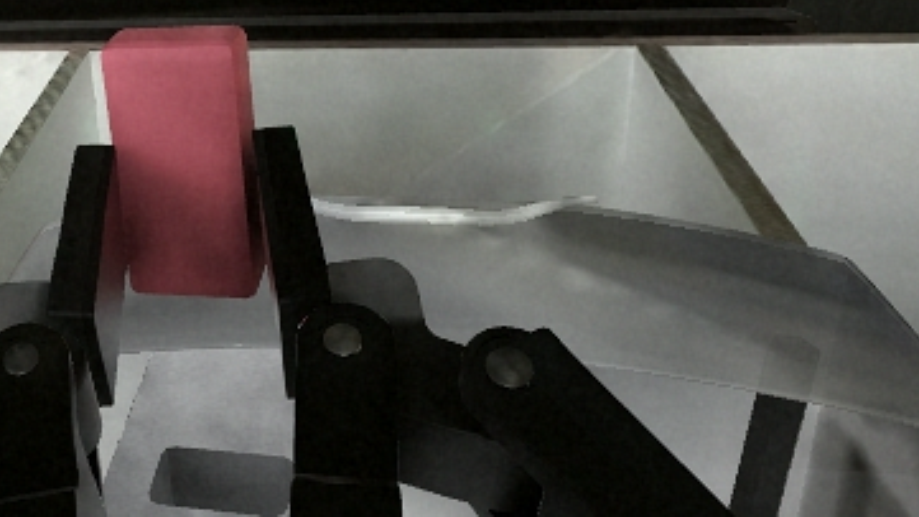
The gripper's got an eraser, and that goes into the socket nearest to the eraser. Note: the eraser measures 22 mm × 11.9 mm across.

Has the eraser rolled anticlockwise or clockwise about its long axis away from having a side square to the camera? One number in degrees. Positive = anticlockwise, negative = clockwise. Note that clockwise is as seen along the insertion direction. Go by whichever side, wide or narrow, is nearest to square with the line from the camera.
-16
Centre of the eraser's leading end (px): (199, 282)
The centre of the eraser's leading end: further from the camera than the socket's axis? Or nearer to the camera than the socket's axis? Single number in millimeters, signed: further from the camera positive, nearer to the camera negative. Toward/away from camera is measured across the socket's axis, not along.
6.6
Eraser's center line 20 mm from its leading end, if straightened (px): (188, 177)
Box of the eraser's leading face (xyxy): [129, 263, 268, 303]
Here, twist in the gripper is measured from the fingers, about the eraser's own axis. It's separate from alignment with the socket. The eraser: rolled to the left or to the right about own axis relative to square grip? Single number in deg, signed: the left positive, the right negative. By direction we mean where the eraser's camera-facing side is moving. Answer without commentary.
12
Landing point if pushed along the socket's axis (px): (217, 453)
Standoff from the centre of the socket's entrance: 36.5 mm
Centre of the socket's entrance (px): (221, 480)
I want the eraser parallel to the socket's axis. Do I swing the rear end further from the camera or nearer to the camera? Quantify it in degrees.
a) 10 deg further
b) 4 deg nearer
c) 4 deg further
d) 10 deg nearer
b
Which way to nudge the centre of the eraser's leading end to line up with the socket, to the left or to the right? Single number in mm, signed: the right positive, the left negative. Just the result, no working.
0.3
